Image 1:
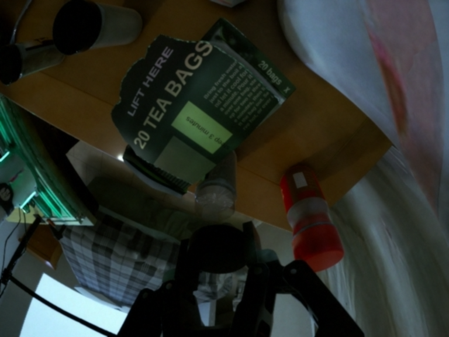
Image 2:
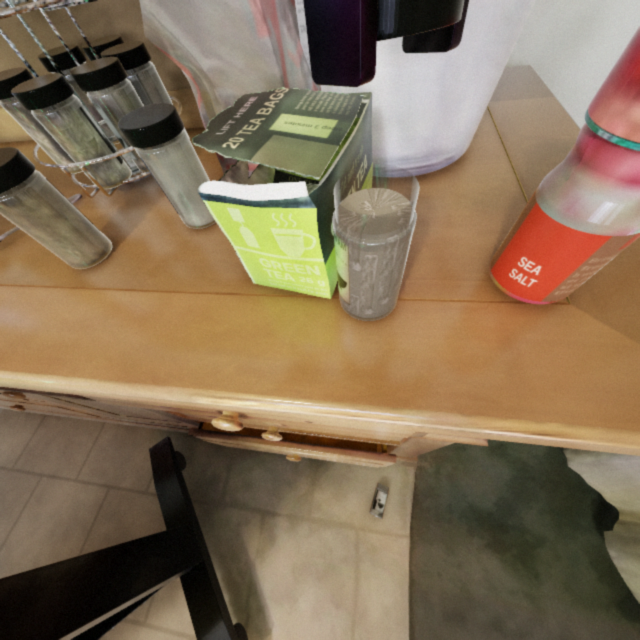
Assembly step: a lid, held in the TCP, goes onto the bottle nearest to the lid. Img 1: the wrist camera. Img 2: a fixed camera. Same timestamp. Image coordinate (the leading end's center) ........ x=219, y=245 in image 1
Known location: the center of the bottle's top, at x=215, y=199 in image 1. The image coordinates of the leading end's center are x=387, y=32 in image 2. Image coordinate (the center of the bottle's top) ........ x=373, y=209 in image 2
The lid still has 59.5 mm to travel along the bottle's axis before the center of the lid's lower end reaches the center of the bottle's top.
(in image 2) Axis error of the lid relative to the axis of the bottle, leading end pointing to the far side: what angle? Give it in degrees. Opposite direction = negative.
-8.1
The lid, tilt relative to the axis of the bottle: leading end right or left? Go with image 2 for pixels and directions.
right
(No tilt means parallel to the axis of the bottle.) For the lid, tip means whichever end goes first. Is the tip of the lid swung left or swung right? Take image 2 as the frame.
It's swung right.
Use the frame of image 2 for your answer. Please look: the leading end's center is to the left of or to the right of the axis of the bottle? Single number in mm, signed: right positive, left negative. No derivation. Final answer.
0.5
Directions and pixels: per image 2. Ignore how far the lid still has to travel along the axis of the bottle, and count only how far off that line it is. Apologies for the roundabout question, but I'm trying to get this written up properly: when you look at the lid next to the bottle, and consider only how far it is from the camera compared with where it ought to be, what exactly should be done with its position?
Move it closer to the camera
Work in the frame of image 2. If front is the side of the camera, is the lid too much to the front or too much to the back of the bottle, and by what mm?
Too much to the back, 13.4 mm.
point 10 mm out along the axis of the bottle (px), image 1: x=214, y=206
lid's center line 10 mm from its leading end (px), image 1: x=218, y=256
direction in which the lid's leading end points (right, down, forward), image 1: [0.00, -0.47, 0.88]
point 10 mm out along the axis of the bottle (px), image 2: x=375, y=191
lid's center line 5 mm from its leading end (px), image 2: x=388, y=9
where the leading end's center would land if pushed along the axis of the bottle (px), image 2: x=376, y=193
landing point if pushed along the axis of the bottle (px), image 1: x=222, y=191
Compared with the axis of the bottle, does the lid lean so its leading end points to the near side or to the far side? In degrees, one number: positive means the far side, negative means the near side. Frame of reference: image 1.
8.3
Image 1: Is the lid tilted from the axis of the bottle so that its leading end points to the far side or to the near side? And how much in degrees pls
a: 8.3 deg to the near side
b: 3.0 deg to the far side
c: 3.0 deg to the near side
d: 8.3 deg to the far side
d
